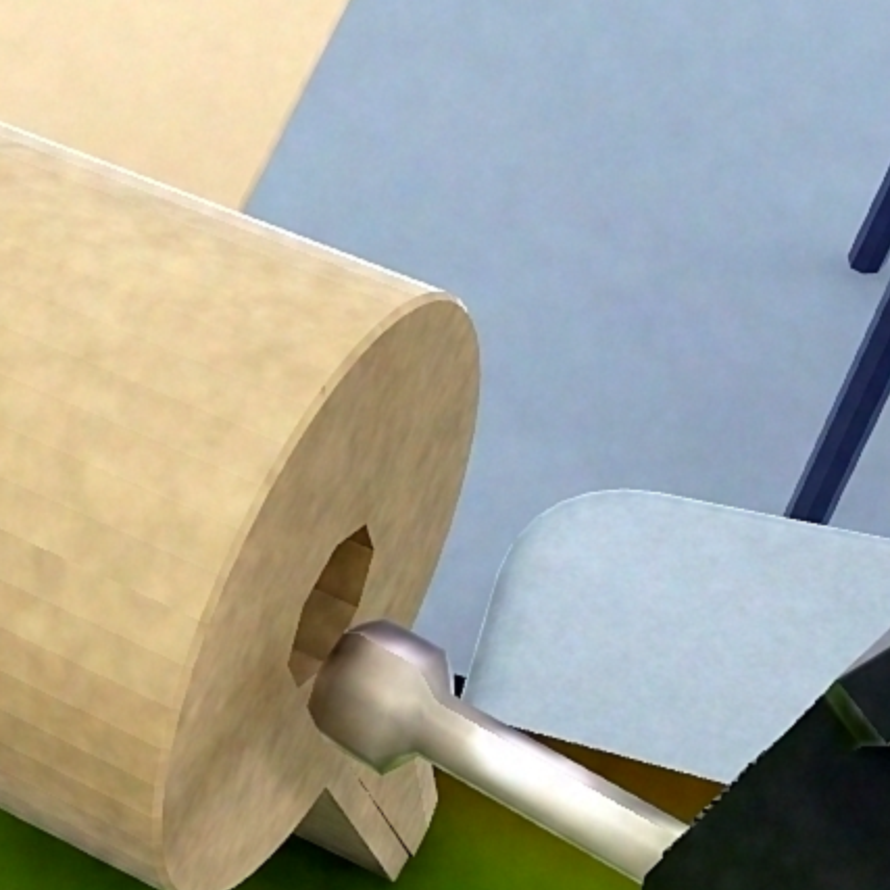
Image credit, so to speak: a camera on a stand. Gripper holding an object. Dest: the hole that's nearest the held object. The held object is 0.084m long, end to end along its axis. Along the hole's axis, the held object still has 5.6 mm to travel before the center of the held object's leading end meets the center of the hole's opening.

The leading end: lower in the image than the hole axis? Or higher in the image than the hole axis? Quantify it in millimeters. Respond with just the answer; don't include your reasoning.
Lower, 4.6 mm

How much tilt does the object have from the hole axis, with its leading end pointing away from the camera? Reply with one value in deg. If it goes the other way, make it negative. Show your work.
If it were straight, the object would be seen about 74° from end-on
It's seen about 69° from end-on
Its tail end leans 74 - 69 = 5° towards the camera, so its leading end points away from the camera
So: +5

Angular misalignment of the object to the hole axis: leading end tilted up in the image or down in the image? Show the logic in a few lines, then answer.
Leading end at (340, 671)
20 mm back along its center line: (555, 793)
If it were straight, that would be at (569, 776)
The difference has a component of 20.7 px down in the image
At about 13.07 px/mm, that's 20.7 / 13.07 = 1.6 mm
Its tail end leans asin(1.6 / 20) = 5° that way, so its leading end points up in the image
So: Up

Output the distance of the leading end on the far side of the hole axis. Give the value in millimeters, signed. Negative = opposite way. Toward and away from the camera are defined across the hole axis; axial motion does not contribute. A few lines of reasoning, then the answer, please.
Leading end at (340, 671), hole at (331, 606)
Gap along the axis ≈ 5.6 mm
Pushed straight in, it lands at (279, 643)
Its miss has a component of 32.0 px towards the camera
Scale that way ≈ 3.55 px/mm
Offset = 32.0 / 3.55 = 9.0 mm
So: -9.0

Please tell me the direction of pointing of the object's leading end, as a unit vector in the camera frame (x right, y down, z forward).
[-0.77, -0.45, 0.44]
